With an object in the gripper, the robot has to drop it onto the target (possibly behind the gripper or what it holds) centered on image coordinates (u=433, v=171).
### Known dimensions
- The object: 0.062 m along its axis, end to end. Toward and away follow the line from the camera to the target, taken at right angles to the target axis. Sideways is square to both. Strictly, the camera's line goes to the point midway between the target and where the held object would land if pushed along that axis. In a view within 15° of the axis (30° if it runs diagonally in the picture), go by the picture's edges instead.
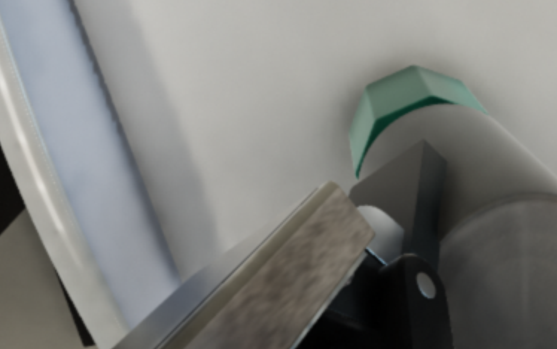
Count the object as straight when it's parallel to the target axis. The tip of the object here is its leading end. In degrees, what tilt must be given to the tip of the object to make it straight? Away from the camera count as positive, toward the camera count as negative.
+4°
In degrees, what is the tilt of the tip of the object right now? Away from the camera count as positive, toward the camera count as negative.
-4°
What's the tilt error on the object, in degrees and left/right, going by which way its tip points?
5° left
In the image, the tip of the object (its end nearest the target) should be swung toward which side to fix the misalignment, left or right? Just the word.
right
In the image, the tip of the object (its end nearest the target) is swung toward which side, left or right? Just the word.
left
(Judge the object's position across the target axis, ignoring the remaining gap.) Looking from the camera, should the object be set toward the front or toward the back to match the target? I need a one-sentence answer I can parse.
It should be set toward the front.
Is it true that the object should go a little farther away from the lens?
No
